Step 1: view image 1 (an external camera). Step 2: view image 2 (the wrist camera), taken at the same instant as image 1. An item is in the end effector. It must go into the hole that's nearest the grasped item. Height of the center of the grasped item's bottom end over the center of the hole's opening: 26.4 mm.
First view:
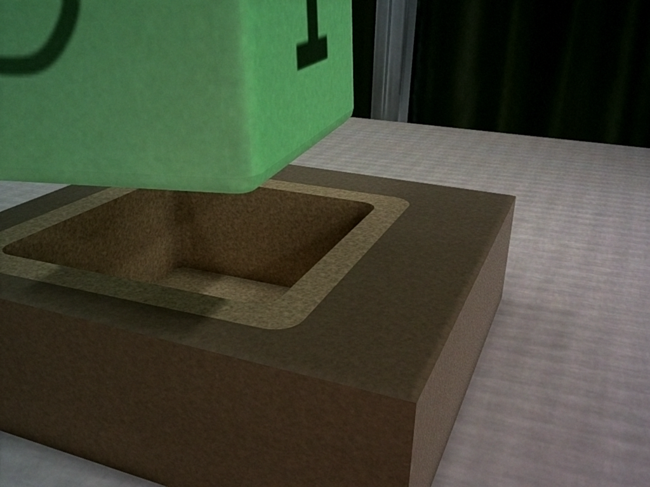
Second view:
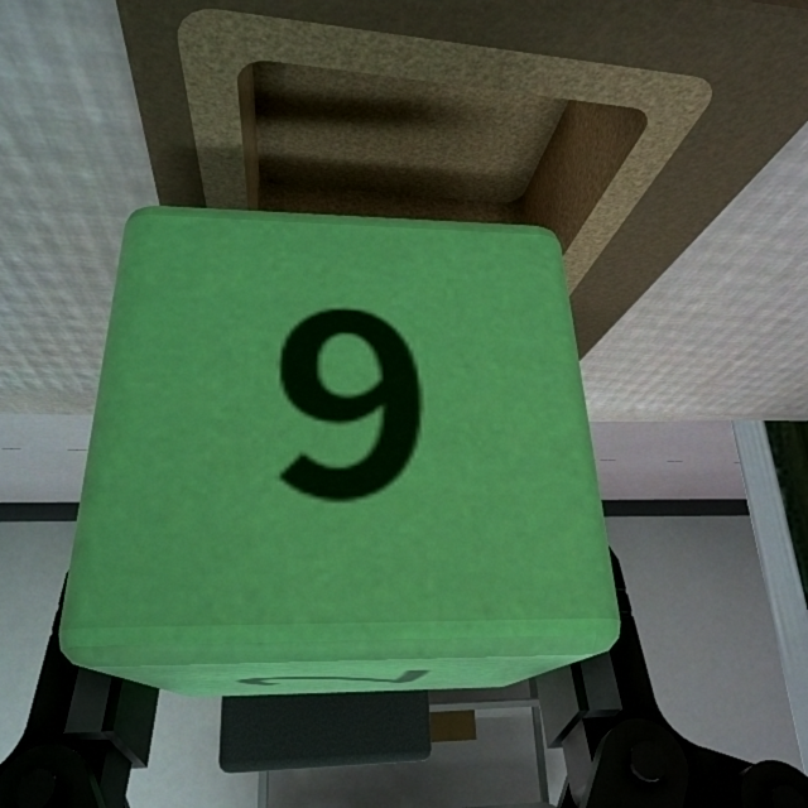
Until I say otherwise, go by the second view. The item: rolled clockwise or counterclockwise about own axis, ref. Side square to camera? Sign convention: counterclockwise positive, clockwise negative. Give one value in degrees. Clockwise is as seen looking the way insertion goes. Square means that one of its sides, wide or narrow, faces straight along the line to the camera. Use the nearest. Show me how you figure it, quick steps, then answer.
Across its leading end, its midline runs from [170, 314] to [517, 322]
Square to the camera, that would run from [171, 317] to [519, 319]
So it's rolled about 2° clockwise
Answer: -2

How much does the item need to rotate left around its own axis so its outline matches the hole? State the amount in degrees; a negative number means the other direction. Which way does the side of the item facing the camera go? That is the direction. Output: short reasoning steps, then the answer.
Across its leading end, its midline runs from [170, 314] to [517, 322]
Matched to the hole, that would run from [168, 307] to [514, 329]
So it's rolled about 4° left
Answer: -4

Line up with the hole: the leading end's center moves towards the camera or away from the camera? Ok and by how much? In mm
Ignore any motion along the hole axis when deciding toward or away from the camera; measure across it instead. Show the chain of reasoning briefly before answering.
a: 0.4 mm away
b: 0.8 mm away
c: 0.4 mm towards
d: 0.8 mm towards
The second view: leading end at [348, 318], hole at [421, 213]
The first view: leading end at [175, 146], hole at [206, 225]
Let g be the gap along the axis, d the offset away from the second view's camera, and s the offset to the right in the second view
s ≈ -16.7 mm
In the second view it looks 20.2 mm out along the axis: 0.81 g + 0.59 d + 0.04 s = 20.2
In the first view it looks -6.9 mm across the axis (right is positive): 0.93 d + 0.37 s = -6.9
Solving: g = 26.3 mm, d = -0.8 mm
Answer: b

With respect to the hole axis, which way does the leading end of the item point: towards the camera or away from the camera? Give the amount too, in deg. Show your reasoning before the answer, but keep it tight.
If it were straight, the item would be seen about 62° from end-on
It's seen about 58° from end-on
Its rear end leans 62 - 58 = 4° towards the camera, so its leading end points away from the camera
Answer: 4° away
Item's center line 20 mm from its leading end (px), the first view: [165, 62]
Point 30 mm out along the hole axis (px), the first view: [202, 118]
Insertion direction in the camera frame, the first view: [-0.03, 0.93, 0.38]
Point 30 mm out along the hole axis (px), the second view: [428, 332]
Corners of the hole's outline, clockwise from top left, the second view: [237, 58], [667, 105], [530, 305], [247, 290]
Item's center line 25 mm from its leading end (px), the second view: [349, 428]
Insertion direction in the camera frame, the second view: [-0.04, -0.93, 0.37]
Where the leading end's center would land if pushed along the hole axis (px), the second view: [346, 213]
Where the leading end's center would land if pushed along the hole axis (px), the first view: [180, 246]

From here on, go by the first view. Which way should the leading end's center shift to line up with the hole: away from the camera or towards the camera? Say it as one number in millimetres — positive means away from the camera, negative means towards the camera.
15.1

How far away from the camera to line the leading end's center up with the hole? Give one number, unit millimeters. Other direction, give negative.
15.1
